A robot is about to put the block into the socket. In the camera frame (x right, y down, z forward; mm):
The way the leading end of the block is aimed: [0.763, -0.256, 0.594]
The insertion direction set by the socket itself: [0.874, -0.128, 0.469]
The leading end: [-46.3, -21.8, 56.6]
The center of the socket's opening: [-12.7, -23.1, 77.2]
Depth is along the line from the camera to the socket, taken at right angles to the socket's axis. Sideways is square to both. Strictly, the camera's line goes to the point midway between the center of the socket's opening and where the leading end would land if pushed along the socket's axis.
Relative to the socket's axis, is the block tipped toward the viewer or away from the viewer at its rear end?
Toward
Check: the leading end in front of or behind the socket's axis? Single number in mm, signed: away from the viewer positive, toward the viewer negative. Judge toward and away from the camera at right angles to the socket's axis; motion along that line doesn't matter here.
-1.1
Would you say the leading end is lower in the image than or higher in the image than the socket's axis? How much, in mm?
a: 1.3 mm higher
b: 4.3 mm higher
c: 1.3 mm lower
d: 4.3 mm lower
b
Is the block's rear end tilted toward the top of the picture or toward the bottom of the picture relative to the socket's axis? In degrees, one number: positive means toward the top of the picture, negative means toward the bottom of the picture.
-5
